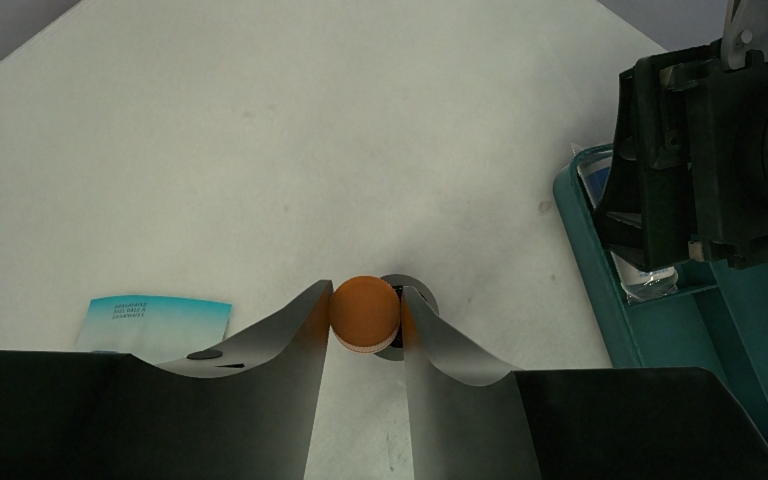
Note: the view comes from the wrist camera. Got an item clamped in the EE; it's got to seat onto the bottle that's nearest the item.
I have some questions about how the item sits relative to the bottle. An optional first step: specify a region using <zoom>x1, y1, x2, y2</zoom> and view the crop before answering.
<zoom>270, 210, 490, 430</zoom>
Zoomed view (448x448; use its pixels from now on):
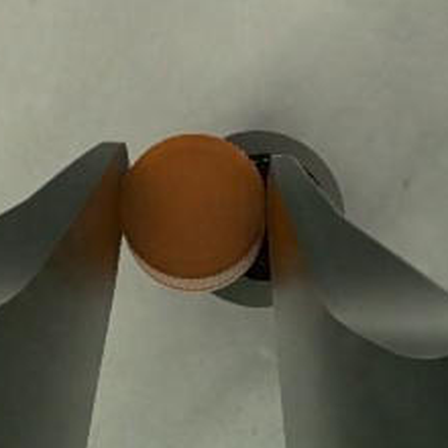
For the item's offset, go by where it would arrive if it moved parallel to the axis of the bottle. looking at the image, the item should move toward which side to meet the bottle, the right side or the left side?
the right side
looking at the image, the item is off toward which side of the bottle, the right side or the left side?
the left side
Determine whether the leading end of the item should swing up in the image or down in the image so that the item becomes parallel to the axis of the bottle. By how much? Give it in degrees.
12.1° up
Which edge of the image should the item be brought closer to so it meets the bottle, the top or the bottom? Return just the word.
top
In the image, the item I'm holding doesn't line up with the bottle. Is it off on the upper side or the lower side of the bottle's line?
lower
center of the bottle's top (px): [272, 215]
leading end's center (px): [195, 221]
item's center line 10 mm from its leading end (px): [193, 210]
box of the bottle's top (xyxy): [216, 159, 327, 272]
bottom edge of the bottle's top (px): [272, 273]
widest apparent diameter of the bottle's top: 115 px
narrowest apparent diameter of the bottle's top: 110 px
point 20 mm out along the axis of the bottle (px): [282, 214]
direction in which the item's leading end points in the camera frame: [-0.01, 0.41, 0.91]
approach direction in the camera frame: [-0.05, 0.21, 0.98]
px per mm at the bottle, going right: 4.7
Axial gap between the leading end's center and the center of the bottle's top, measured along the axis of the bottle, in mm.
Unclear from nearly end-on: probably 0 to 10 mm. A look from the side would settle it.
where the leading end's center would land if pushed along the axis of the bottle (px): [195, 221]
